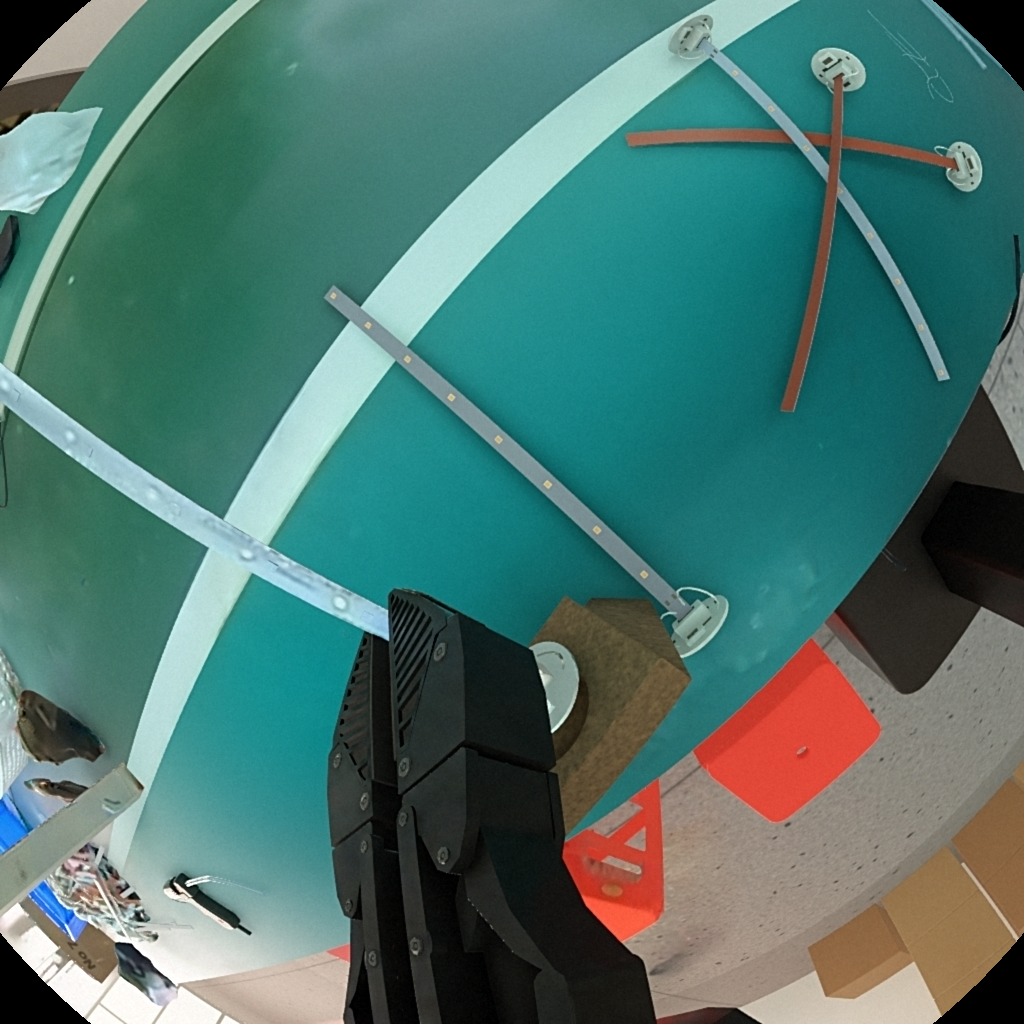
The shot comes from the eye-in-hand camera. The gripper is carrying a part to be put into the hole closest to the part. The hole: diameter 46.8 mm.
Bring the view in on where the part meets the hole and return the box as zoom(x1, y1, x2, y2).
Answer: zoom(130, 350, 620, 840)
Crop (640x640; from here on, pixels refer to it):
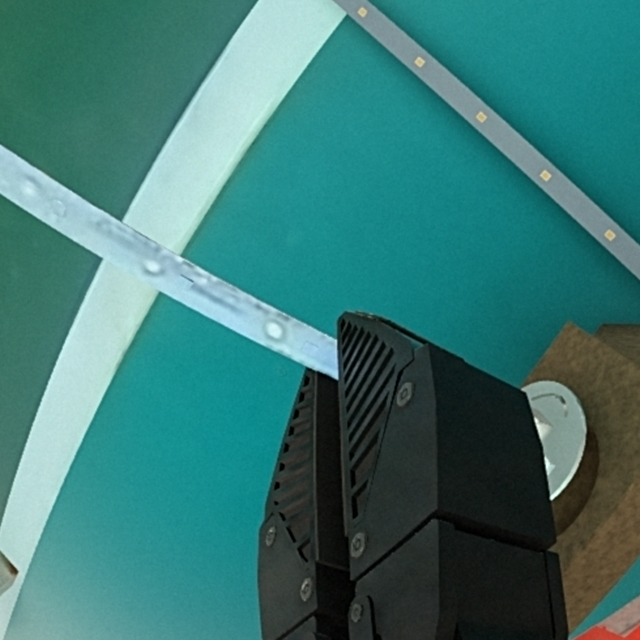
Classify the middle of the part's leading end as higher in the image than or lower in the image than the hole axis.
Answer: Higher
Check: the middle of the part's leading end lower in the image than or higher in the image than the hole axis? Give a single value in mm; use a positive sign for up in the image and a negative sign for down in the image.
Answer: 7.9
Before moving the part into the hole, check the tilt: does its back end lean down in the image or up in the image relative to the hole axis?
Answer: Down
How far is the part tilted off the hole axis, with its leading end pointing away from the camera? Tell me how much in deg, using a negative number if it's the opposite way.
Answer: 4
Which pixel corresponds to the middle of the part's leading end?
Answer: (533, 445)
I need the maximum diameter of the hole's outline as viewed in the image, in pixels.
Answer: 146
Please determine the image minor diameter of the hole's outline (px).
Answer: 96
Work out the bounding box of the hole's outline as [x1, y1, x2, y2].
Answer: [489, 411, 599, 547]
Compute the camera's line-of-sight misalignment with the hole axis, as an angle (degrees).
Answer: 49
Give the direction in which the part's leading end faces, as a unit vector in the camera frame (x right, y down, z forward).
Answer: [0.71, 0.51, 0.48]
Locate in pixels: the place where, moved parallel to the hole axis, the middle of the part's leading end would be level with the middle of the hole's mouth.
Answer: (551, 455)
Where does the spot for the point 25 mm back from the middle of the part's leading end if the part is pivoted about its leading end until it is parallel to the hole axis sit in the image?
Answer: (473, 413)
